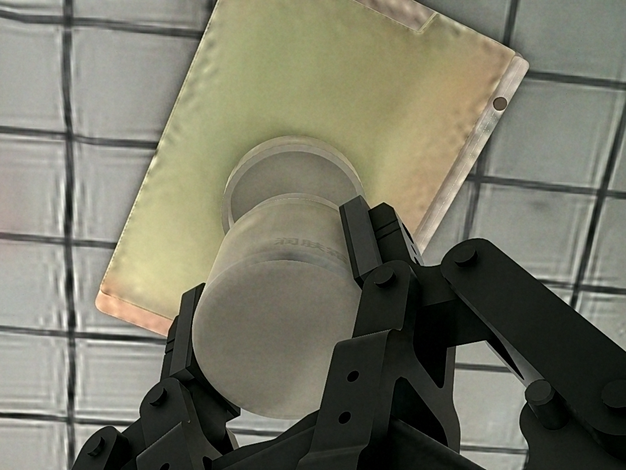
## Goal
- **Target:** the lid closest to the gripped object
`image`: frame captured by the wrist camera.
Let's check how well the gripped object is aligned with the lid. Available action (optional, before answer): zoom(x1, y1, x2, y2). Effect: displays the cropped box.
zoom(190, 120, 470, 400)
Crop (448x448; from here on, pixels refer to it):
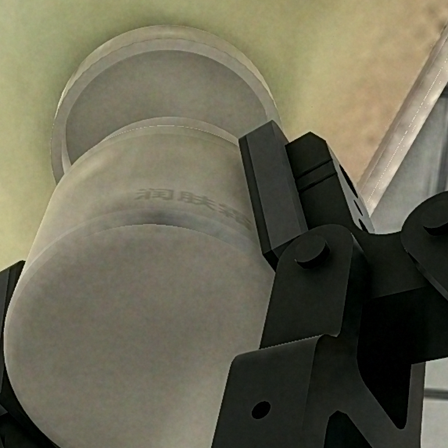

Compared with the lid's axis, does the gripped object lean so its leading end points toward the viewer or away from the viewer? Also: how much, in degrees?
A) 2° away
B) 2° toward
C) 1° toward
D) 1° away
B

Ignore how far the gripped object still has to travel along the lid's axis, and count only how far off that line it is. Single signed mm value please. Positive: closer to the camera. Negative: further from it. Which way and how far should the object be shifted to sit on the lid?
11.5

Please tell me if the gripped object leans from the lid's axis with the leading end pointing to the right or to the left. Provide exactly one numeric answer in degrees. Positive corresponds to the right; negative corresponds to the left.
4

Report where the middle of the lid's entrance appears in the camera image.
[168, 153]

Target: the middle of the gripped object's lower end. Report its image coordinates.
[172, 215]

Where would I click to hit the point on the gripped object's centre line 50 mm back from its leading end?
[155, 347]

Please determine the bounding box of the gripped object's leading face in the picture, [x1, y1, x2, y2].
[68, 117, 276, 306]

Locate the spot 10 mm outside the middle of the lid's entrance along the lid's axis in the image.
[169, 170]

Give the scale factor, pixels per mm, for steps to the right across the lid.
5.0

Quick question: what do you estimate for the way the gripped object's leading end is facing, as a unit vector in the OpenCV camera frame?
[0.03, -0.39, 0.92]

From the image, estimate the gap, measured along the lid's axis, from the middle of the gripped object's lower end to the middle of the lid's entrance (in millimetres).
4.6 mm

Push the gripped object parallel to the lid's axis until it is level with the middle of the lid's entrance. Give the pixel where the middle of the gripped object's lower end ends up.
[172, 207]

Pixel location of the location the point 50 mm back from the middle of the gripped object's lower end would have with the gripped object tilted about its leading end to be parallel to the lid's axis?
[179, 338]
